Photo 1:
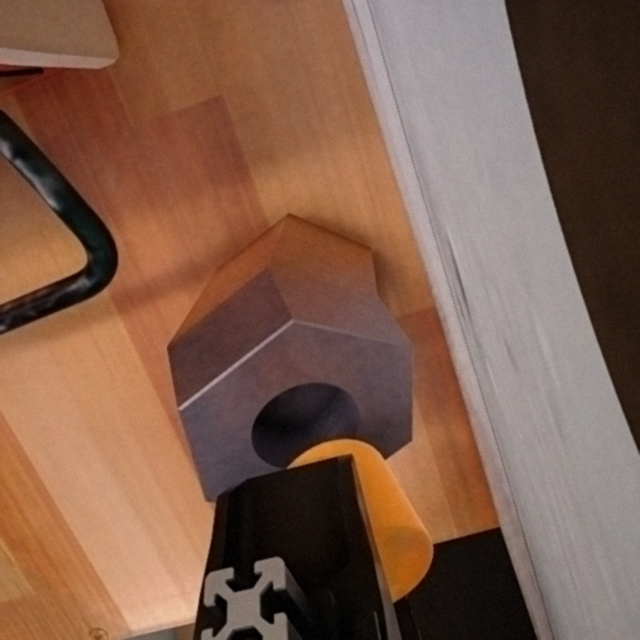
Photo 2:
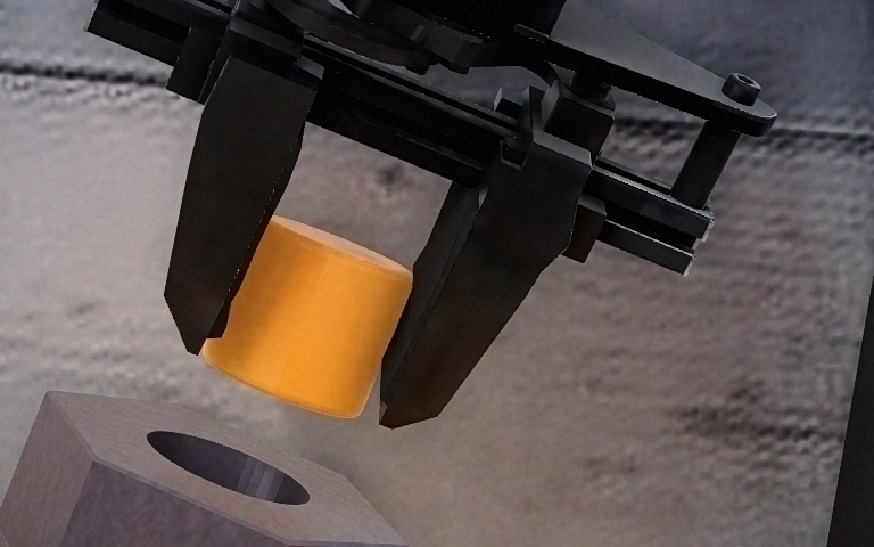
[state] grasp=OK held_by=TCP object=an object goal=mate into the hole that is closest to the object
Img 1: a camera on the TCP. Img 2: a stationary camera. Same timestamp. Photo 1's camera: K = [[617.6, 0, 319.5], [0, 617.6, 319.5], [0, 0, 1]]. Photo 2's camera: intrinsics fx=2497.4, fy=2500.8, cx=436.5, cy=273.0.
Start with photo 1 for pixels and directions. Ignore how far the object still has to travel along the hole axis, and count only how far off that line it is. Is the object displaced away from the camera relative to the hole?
Yes

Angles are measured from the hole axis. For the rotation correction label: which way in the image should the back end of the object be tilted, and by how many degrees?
Left, 2.8°

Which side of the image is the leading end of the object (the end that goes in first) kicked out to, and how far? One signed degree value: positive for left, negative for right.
2.8°
